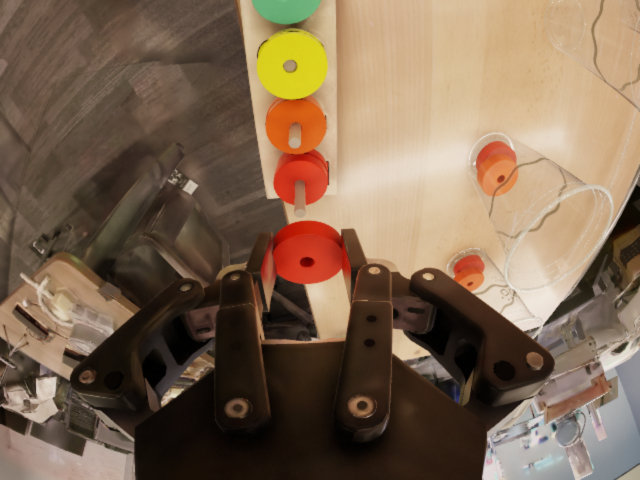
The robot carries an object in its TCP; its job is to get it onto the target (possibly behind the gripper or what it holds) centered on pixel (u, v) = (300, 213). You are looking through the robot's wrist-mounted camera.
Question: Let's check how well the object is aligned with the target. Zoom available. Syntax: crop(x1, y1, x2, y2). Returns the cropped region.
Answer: crop(250, 180, 370, 300)
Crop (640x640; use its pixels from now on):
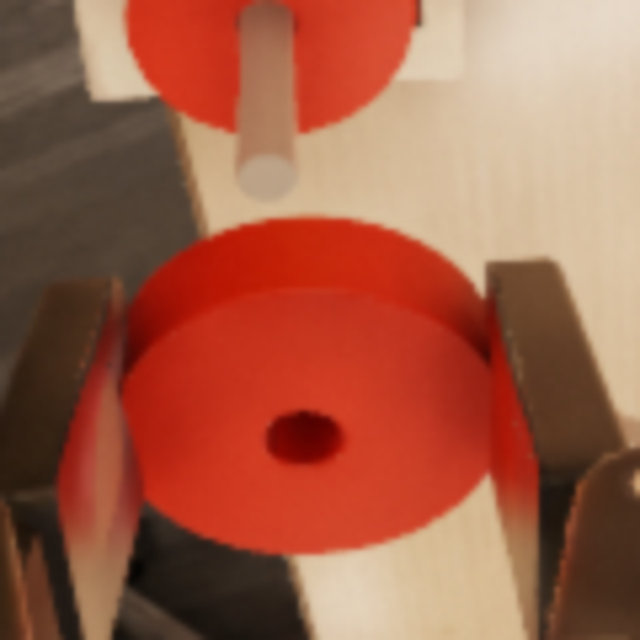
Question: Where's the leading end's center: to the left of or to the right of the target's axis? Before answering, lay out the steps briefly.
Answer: Leading end at [307, 357], target at [267, 180]
Gap along the axis ≈ 29.6 mm
Pushed straight on, it lands at [299, 168]
Its miss has a component of 32.2 px right
Scale that way ≈ 9.02 px/mm
Offset = 32.2 / 9.02 = 3.6 mm
Answer: right
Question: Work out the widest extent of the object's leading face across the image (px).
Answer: 379
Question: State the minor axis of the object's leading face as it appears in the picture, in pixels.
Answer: 267
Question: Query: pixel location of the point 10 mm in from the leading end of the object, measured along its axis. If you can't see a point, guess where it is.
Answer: [309, 434]
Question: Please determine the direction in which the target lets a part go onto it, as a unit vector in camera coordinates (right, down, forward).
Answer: [-0.06, -0.69, 0.72]
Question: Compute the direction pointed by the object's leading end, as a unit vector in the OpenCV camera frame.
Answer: [-0.05, -0.69, 0.72]
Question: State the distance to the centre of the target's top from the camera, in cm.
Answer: 18.0 cm
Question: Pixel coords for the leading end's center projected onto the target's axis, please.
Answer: [270, 370]
